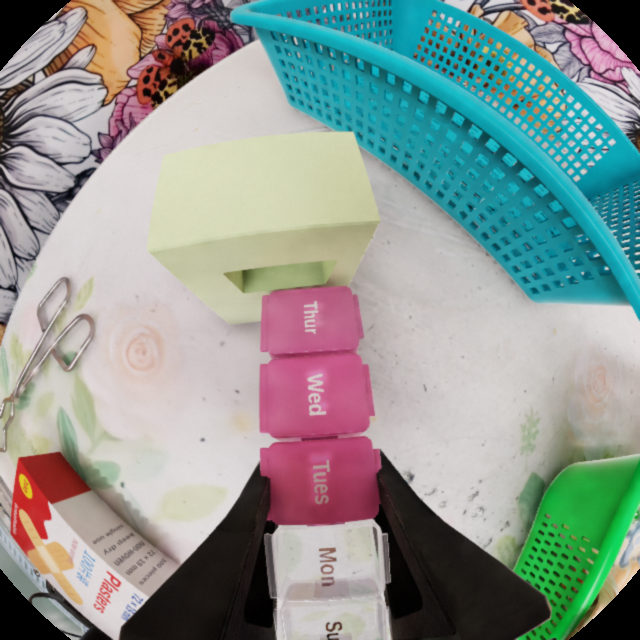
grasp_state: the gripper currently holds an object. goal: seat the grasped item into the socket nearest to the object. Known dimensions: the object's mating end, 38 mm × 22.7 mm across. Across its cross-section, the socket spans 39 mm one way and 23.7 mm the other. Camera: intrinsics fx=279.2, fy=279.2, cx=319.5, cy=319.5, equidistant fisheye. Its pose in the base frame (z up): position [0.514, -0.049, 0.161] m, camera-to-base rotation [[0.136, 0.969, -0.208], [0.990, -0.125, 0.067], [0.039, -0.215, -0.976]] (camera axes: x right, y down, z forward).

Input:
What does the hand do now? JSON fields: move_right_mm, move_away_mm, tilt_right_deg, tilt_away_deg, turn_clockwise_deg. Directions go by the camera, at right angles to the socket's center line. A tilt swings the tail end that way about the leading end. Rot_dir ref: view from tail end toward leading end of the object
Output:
{"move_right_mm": -10.2, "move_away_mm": -19.2, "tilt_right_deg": 4, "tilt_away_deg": 17, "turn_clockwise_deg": 3}
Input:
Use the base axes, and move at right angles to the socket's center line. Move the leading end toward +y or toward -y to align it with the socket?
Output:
-y
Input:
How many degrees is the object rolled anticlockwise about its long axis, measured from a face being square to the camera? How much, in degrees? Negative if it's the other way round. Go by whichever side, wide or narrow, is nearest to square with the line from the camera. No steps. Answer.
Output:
1
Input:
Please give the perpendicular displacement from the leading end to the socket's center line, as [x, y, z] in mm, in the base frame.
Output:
[0.0, -10.2, 19.2]
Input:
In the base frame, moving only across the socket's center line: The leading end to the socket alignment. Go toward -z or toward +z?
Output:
+z
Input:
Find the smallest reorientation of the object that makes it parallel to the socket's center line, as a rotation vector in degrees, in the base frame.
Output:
[0, 17, 4]
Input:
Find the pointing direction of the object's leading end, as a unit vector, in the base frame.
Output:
[-0.95, 0.07, -0.30]
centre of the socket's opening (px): [282, 278]
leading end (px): [311, 302]
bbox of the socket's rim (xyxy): [223, 260, 337, 292]
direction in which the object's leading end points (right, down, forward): [-0.07, -0.87, 0.49]
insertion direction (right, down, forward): [-0.14, -0.97, 0.21]
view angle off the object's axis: 57°
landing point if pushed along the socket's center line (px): [309, 291]
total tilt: 18°
